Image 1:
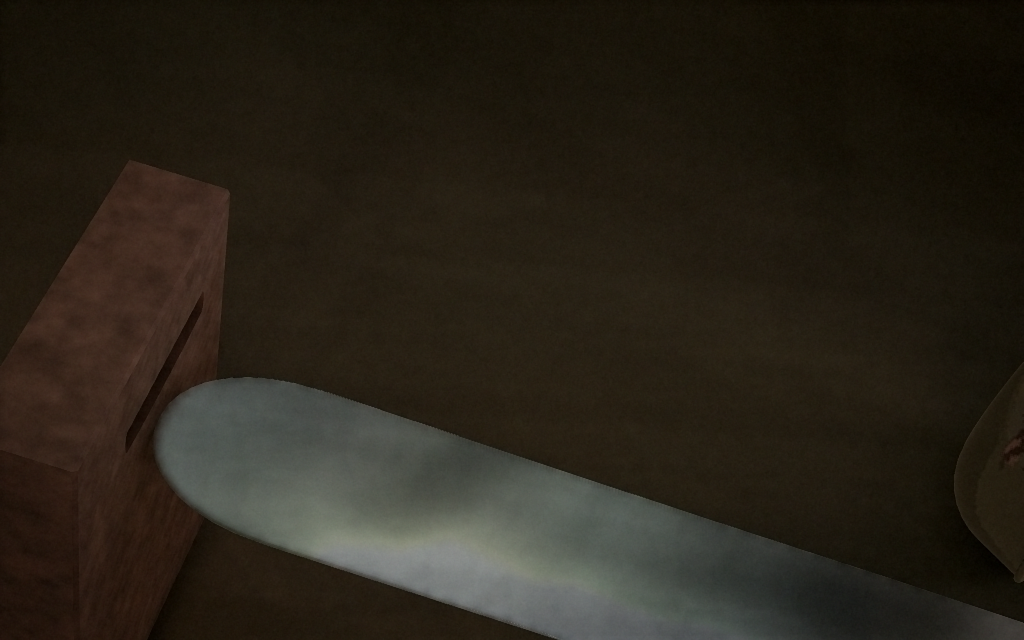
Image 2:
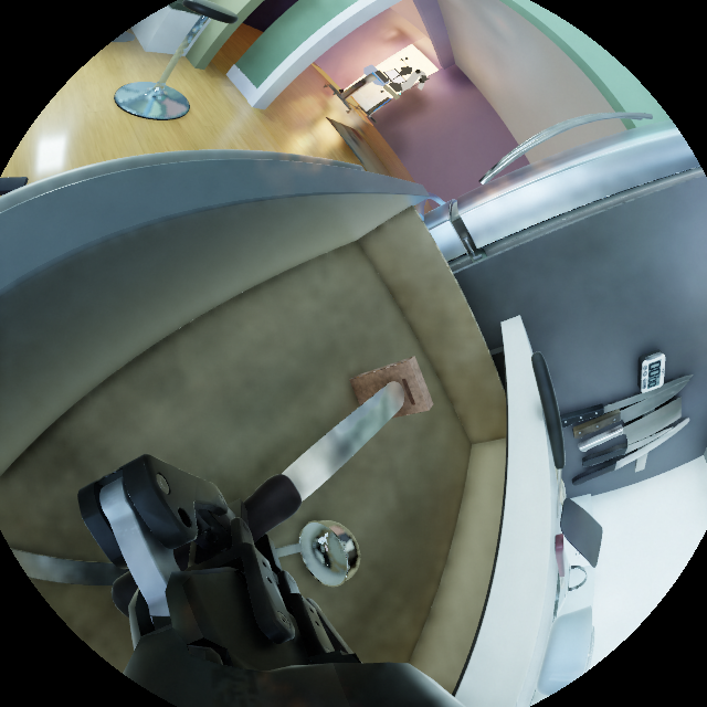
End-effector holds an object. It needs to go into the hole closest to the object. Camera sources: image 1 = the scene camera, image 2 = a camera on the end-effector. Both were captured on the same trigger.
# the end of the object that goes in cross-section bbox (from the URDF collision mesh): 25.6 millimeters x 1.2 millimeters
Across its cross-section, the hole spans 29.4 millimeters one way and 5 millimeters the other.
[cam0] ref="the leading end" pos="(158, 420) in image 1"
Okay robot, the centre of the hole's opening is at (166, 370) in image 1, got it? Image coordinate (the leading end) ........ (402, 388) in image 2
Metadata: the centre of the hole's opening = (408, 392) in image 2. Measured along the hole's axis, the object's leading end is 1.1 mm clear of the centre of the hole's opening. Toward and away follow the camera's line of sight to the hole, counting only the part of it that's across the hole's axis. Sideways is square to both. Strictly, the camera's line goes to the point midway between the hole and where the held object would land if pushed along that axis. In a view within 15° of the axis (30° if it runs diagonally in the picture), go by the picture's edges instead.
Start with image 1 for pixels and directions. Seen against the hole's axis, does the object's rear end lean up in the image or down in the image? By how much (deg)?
1° down
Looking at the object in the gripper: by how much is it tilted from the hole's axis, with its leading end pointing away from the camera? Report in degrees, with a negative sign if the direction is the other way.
-6
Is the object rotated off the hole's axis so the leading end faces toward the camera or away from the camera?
toward
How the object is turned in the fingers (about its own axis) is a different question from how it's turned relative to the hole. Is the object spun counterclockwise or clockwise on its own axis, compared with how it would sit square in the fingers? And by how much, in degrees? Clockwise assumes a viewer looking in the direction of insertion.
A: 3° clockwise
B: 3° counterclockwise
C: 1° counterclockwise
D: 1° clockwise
A
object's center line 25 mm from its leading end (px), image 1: (328, 476)
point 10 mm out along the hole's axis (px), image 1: (233, 391)
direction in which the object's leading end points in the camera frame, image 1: [-0.95, -0.32, -0.05]
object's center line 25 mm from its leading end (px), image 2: (390, 399)
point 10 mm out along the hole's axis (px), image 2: (404, 395)
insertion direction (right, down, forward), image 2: [0.54, -0.26, 0.80]
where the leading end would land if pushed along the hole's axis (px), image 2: (402, 388)
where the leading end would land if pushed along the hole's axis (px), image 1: (150, 418)
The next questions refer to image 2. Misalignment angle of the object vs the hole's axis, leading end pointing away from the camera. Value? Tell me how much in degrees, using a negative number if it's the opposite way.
-6
